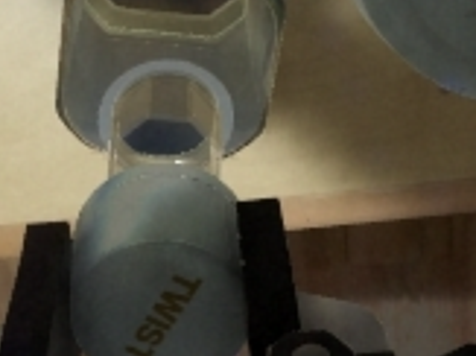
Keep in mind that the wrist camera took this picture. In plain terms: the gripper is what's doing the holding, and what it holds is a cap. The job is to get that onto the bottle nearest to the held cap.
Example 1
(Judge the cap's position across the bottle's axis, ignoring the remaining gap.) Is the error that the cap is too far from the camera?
No
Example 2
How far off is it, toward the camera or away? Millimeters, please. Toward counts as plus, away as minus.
+7.6 mm
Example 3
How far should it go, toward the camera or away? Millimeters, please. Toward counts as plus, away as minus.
-7.6 mm
